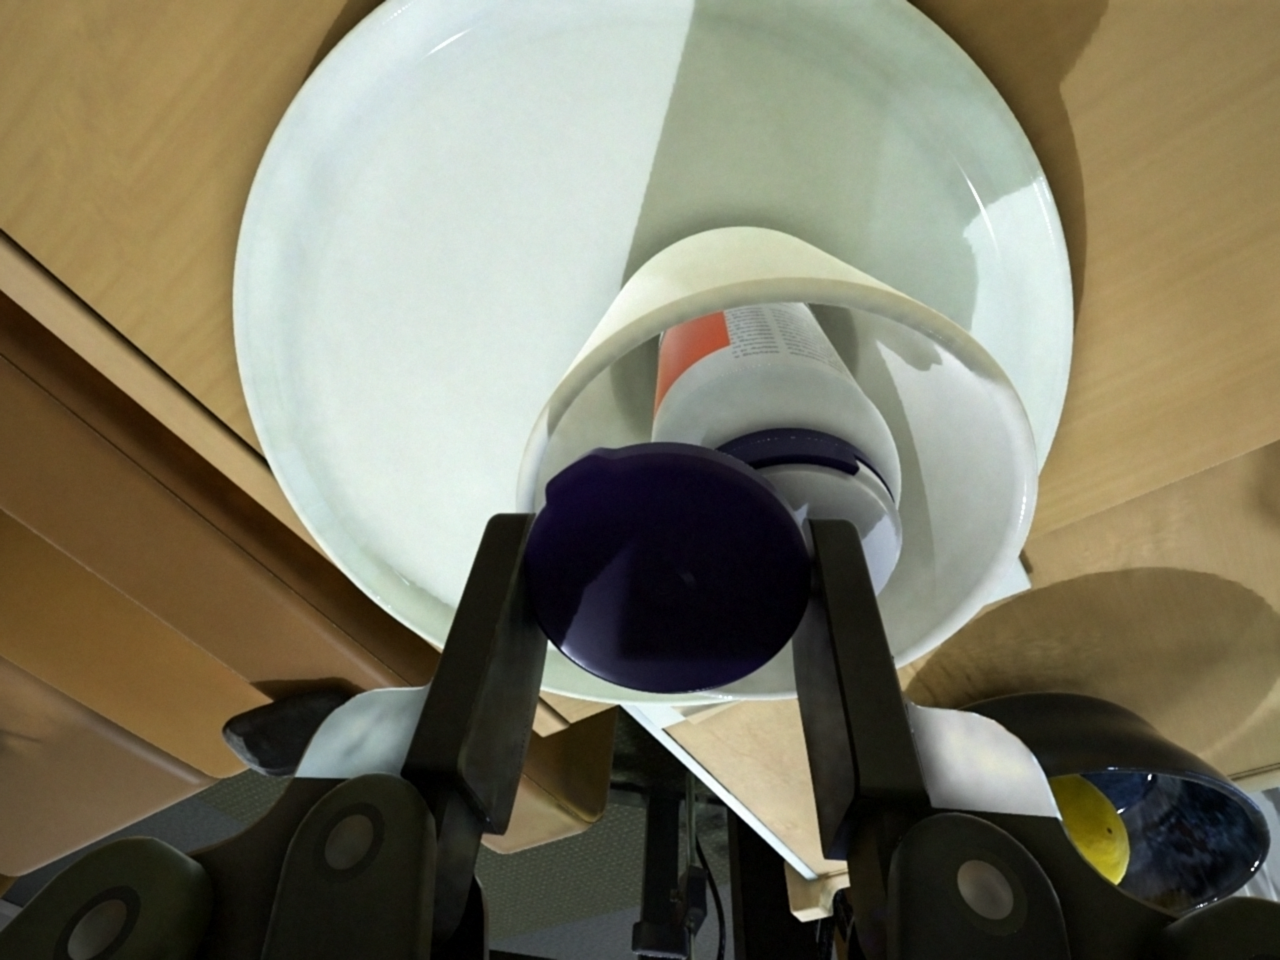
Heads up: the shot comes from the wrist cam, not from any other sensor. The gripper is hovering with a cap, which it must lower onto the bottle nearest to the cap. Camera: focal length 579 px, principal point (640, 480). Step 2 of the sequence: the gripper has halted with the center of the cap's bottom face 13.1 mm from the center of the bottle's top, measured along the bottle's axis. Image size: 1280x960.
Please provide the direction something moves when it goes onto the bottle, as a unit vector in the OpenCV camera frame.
[0.07, -0.53, 0.84]

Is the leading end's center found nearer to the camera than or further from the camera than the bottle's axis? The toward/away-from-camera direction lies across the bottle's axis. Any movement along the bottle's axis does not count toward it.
Nearer

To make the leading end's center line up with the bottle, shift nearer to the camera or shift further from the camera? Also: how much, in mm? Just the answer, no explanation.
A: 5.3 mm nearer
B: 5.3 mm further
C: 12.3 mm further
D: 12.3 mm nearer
C

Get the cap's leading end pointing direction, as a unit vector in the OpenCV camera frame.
[0.08, -0.43, 0.90]

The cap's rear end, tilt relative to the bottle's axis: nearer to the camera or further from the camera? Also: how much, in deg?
Nearer, 7°

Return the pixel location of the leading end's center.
(662, 566)

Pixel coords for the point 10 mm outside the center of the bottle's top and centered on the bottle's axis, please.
(796, 606)

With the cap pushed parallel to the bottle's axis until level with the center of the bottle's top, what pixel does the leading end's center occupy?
(665, 511)

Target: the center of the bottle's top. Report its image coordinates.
(786, 562)
